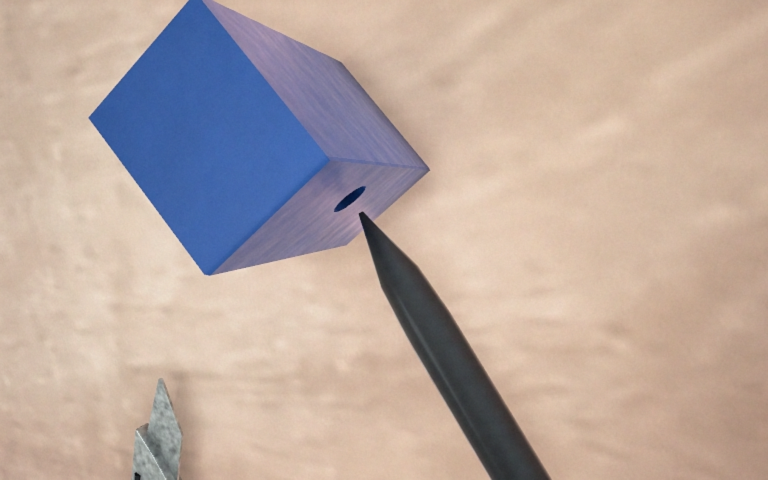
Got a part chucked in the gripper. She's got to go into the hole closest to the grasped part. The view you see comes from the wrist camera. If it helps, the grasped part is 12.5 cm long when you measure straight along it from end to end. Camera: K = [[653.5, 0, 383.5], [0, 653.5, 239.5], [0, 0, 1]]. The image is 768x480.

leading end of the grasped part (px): (360, 212)
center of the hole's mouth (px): (349, 199)
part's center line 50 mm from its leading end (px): (505, 454)
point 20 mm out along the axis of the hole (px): (417, 284)
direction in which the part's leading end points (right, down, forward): [-0.51, -0.85, 0.16]
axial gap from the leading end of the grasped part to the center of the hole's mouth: 2.9 mm
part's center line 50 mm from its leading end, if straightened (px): (535, 432)
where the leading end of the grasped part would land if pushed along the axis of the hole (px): (351, 200)
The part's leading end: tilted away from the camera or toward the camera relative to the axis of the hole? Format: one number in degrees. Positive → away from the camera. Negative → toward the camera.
1
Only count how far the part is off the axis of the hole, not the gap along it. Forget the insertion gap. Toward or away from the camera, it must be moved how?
Toward the camera
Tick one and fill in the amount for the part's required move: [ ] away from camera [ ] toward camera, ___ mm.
Toward camera, 1.6 mm
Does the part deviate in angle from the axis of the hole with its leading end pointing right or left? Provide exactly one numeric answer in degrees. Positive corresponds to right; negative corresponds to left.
7
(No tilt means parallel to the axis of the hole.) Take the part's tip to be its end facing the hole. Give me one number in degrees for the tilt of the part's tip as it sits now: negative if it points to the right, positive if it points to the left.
-7°
